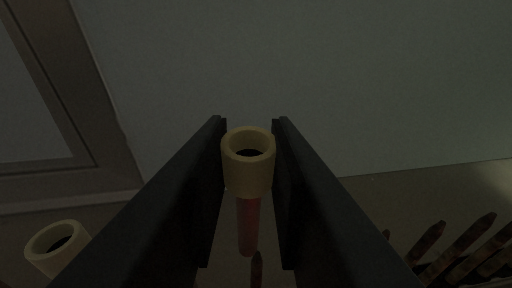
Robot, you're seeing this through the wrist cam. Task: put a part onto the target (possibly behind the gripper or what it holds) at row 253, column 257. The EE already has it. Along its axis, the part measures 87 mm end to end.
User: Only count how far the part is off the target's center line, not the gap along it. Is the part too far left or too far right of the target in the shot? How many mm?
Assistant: Left, 6.3 mm
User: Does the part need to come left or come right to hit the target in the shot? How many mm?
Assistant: Right, 6.3 mm
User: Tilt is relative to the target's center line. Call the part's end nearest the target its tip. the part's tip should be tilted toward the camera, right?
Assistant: yes
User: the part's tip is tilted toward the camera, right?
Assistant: no
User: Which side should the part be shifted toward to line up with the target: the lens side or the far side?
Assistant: the far side
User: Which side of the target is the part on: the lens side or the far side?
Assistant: the lens side
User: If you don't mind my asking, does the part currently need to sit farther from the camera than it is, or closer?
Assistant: farther
